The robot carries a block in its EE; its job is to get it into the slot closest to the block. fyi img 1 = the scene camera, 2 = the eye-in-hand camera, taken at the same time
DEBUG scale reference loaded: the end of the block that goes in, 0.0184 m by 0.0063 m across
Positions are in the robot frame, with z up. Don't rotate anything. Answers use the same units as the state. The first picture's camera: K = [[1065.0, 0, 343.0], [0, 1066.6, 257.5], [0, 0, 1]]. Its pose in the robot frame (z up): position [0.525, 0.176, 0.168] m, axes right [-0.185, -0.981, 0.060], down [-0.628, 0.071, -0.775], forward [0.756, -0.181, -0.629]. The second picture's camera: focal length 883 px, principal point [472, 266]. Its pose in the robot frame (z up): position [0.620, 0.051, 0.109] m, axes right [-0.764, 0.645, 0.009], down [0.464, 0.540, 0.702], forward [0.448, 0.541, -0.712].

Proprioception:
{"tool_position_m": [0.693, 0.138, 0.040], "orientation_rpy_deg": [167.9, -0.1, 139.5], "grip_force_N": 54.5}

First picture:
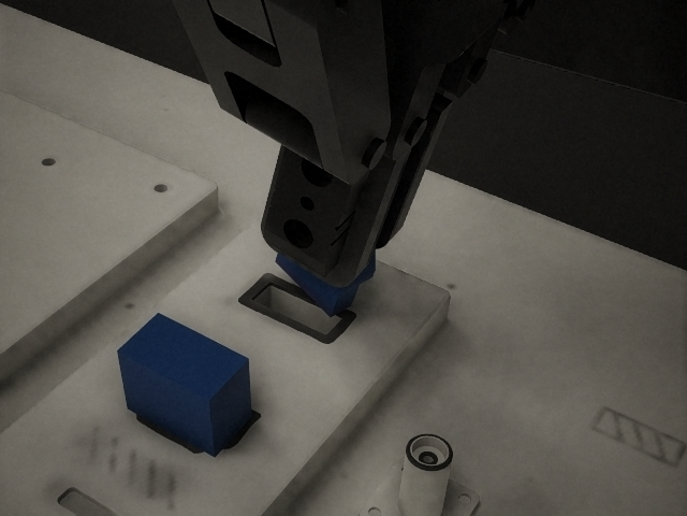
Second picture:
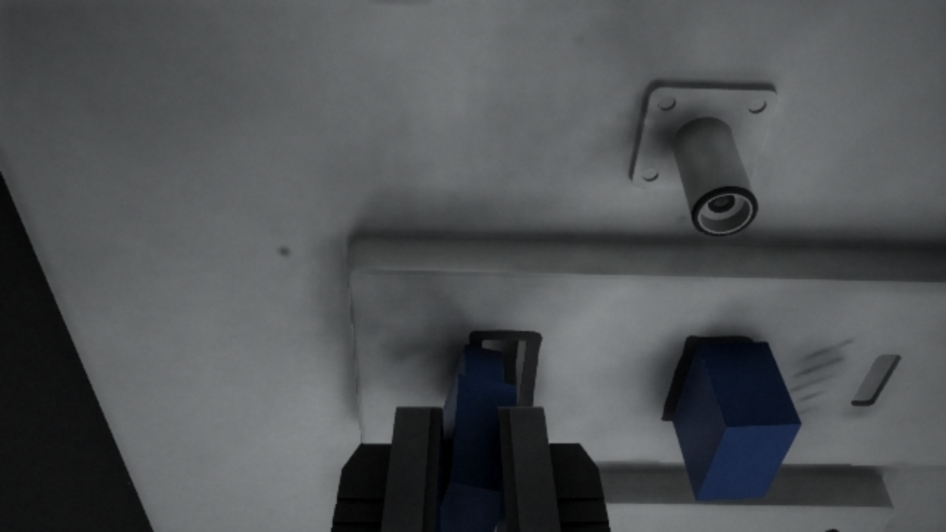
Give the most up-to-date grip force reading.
54.5 N
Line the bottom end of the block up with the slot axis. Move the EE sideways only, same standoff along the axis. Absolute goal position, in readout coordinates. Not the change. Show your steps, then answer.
Now at [0.693, 0.138, 0.040]
Move by [-0.004, 0.004, 0.000]
x: 0.693 - 0.004 = 0.689
y: 0.138 + 0.004 = 0.142
z: 0.040 + 0.000 = 0.040
Answer: [0.689, 0.142, 0.040]
